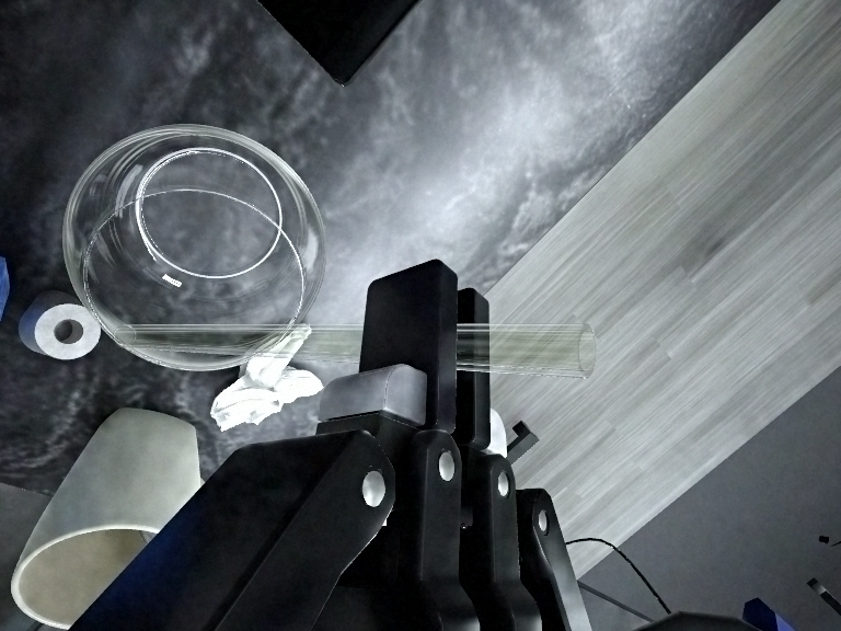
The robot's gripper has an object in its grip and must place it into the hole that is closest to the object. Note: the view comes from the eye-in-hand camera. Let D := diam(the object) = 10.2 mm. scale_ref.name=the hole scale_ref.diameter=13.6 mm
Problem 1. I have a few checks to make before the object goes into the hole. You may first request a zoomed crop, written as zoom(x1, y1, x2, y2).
zoom(0, 250, 160, 410)
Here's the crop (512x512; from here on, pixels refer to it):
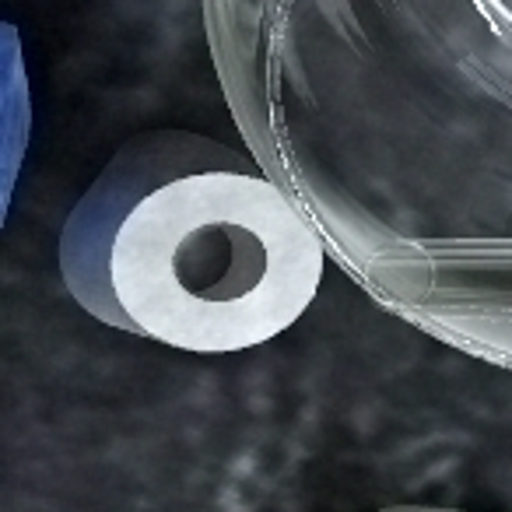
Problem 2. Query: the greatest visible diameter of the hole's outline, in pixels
95 px
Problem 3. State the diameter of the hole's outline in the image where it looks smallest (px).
79 px
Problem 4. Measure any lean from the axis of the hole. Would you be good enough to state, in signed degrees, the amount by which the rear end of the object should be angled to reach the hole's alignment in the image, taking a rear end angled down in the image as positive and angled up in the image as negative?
+4°
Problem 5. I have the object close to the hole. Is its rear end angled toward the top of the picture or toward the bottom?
Top
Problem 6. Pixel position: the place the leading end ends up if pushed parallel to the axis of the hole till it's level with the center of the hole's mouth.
(224, 243)
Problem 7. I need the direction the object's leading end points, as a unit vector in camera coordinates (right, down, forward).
[-0.78, 0.01, 0.62]
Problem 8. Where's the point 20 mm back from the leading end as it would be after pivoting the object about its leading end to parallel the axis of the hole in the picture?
(459, 288)
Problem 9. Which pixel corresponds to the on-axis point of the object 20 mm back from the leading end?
(460, 278)
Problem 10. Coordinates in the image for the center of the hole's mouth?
(221, 262)
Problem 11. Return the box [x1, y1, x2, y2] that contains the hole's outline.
[172, 222, 267, 301]
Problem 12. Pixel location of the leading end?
(398, 276)
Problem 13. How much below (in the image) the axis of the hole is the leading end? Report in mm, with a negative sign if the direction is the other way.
-3.1
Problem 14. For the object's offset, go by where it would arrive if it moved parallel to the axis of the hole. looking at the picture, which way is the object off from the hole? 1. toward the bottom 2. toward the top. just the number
2
